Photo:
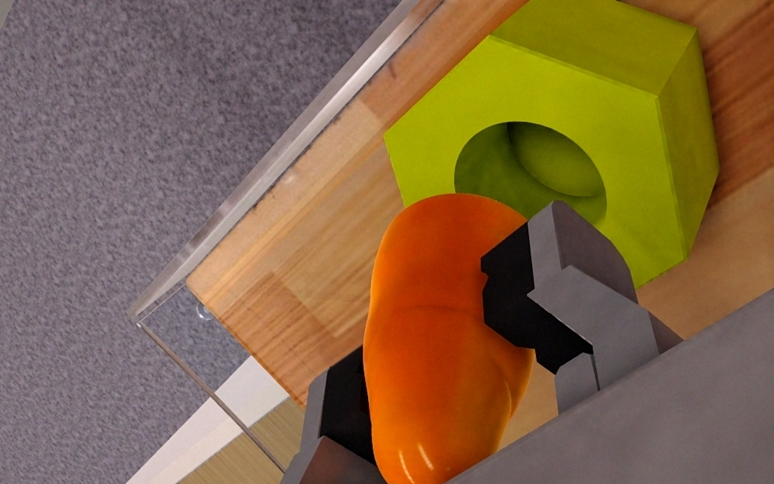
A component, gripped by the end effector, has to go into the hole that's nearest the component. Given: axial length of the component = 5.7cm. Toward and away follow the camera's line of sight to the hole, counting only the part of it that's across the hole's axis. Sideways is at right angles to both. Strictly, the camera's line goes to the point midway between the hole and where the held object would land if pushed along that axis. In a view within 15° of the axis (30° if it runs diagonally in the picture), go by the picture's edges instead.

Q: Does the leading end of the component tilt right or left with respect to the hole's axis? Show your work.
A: Leading end at (466, 269)
50 mm back along its center line: (412, 462)
If it were straight, that would be at (333, 447)
The difference has a component of 71.6 px right
At about 7.53 px/mm, that's 71.6 / 7.53 = 9.5 mm
Its back end leans asin(9.5 / 50) = 11° that way, so its leading end points left
Answer: Left

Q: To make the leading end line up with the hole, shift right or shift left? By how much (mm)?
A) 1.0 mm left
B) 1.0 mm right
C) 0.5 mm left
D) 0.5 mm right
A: B

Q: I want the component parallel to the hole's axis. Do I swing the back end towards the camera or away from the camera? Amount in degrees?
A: 7° away

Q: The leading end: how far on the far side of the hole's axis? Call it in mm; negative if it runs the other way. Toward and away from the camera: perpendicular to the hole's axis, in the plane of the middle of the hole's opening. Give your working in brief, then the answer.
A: Leading end at (466, 269), hole at (527, 195)
Gap along the axis ≈ 29.8 mm
Pushed straight in, it lands at (518, 198)
Its miss has a component of 8.1 px away from the camera
Scale that way ≈ 4.24 px/mm
Offset = 8.1 / 4.24 = 1.9 mm
Answer: 1.9

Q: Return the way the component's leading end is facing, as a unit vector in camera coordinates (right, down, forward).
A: [0.21, -0.48, 0.85]

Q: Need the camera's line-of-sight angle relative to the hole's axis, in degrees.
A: 31
